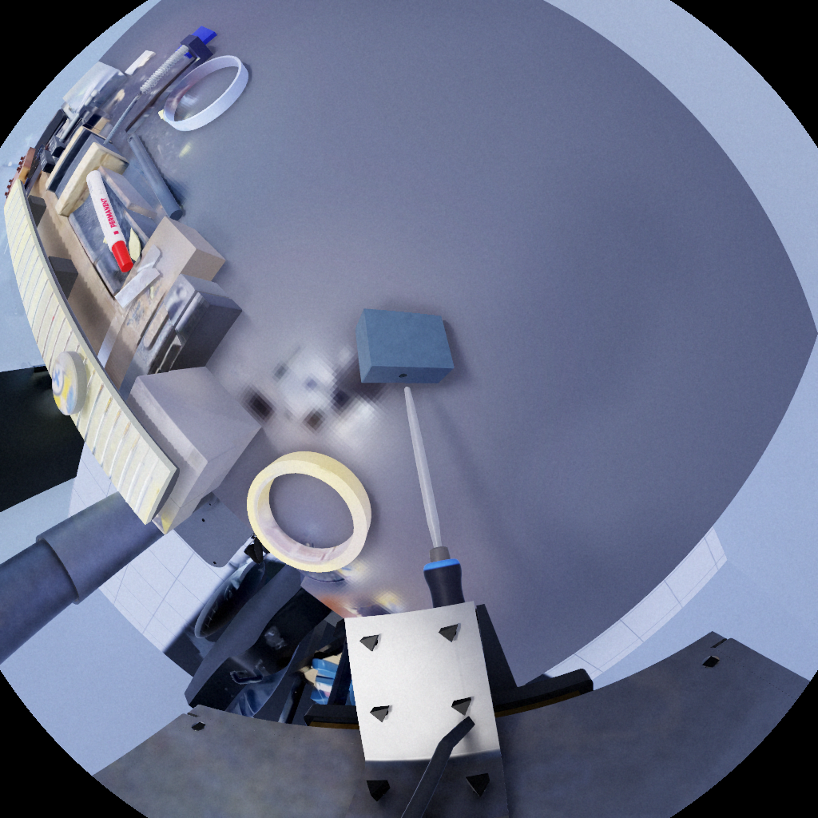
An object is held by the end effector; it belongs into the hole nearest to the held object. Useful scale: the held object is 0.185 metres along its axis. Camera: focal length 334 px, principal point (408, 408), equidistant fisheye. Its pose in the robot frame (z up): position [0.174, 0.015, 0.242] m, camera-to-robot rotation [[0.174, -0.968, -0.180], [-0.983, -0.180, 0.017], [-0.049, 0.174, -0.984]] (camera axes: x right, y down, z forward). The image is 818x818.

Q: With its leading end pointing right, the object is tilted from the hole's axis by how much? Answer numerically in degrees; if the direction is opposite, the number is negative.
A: -1

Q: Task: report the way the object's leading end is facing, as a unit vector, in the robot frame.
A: [0.72, 0.33, -0.62]

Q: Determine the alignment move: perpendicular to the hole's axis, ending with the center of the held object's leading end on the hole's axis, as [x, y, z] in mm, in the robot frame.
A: [-0.4, 0.4, -0.5]

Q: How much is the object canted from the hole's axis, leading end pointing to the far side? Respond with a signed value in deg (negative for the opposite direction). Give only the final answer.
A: 10

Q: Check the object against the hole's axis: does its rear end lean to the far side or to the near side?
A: near side

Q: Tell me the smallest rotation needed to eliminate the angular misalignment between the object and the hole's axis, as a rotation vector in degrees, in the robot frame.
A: [3, -10, -1]

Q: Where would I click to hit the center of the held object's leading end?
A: (406, 388)

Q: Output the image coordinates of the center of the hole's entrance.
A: (403, 375)

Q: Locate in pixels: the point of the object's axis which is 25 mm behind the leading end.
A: (414, 425)

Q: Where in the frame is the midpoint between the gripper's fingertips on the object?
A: (455, 633)

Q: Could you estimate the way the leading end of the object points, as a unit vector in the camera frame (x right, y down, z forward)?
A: [-0.17, -0.86, 0.48]

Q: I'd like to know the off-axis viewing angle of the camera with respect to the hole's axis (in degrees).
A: 66°

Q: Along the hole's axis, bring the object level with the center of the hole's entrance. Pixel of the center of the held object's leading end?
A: (404, 375)
